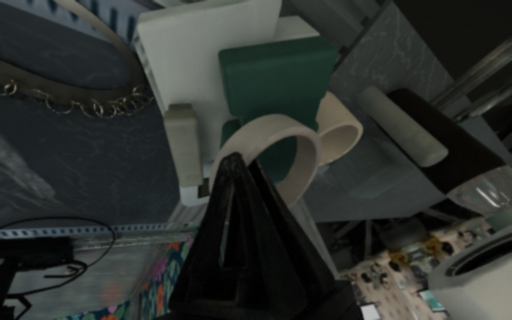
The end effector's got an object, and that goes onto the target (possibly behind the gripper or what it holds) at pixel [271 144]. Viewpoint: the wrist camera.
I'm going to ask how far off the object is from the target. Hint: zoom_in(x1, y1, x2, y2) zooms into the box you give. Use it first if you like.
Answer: zoom_in(120, 0, 430, 310)
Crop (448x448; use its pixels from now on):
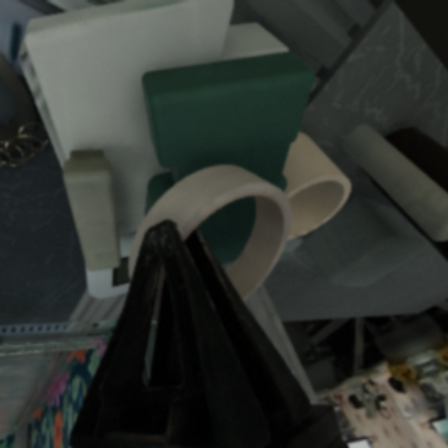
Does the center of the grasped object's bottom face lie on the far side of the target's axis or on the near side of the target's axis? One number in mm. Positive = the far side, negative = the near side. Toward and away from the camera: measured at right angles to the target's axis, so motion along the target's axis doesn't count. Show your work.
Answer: Leading end at (204, 242), target at (219, 209)
Gap along the axis ≈ 29.7 mm
Pushed straight on, it lands at (190, 204)
Its miss has a component of 15.0 px to the near side
Scale that way ≈ 1.02 px/mm
Offset = 15.0 / 1.02 = 14.7 mm
=> -14.7
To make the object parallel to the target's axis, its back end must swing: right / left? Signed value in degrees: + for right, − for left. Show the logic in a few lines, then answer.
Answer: Leading end at (204, 242)
20 mm back along its center line: (227, 263)
If it were straight, that would be at (215, 272)
The difference has a component of 14.5 px right
At about 1.95 px/mm, that's 14.5 / 1.95 = 7.4 mm
Its back end leans asin(7.4 / 20) = 22° that way, so its leading end points left
=> -22
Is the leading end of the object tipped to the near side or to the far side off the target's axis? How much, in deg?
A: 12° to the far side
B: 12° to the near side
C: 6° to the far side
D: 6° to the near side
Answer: C
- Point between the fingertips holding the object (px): (173, 228)
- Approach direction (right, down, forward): [-0.27, -0.76, 0.59]
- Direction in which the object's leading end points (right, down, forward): [-0.57, -0.51, 0.64]
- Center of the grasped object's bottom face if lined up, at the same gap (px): (235, 244)
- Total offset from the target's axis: 21.6 mm
